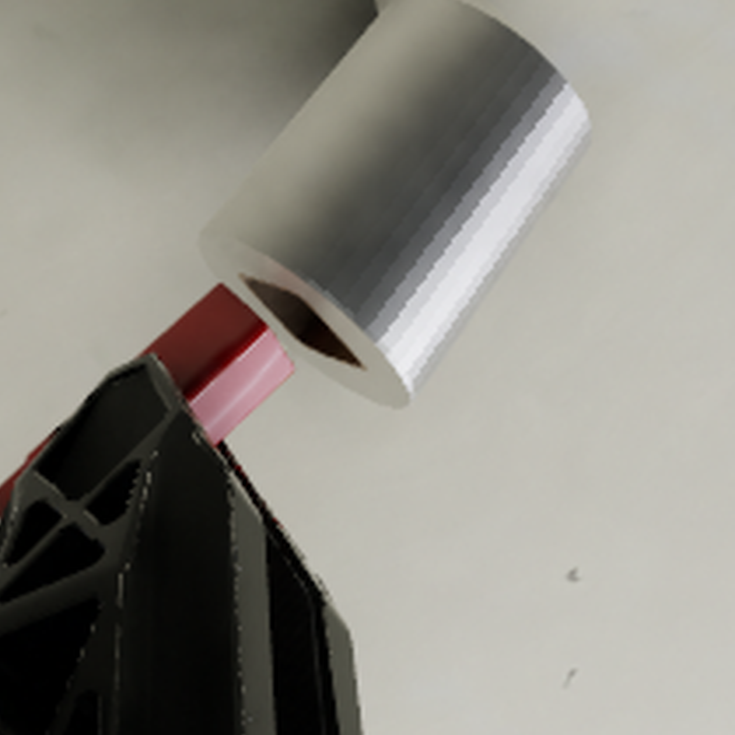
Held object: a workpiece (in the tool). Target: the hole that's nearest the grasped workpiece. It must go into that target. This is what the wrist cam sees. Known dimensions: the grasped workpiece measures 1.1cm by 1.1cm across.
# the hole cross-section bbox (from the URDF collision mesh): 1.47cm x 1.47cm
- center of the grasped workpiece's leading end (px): (257, 325)
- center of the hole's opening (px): (301, 321)
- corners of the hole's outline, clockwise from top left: (235, 273), (300, 294), (368, 371), (302, 345)
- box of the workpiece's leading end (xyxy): [215, 275, 300, 374]
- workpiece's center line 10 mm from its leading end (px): (193, 384)
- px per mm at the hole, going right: 8.1
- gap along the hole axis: 5 mm
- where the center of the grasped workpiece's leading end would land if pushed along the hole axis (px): (282, 293)
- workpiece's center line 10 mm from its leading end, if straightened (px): (204, 393)
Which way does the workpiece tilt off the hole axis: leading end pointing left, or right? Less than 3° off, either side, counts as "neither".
right
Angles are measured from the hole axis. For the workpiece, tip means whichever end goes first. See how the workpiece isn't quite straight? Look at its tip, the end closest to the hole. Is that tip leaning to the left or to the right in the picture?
Right
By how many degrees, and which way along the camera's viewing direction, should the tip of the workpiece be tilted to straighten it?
5° away from the camera
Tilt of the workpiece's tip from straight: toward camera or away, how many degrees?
Toward, 5°
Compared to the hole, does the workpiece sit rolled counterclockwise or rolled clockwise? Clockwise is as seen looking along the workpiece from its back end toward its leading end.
clockwise
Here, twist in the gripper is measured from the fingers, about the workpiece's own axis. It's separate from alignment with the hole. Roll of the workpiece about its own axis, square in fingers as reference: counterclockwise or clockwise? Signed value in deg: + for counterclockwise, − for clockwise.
-9
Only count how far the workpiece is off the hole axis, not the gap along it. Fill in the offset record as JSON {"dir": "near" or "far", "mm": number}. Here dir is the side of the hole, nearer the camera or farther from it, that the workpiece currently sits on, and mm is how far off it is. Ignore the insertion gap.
{"dir": "near", "mm": 5}
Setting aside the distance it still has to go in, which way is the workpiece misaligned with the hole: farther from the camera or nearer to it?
Nearer
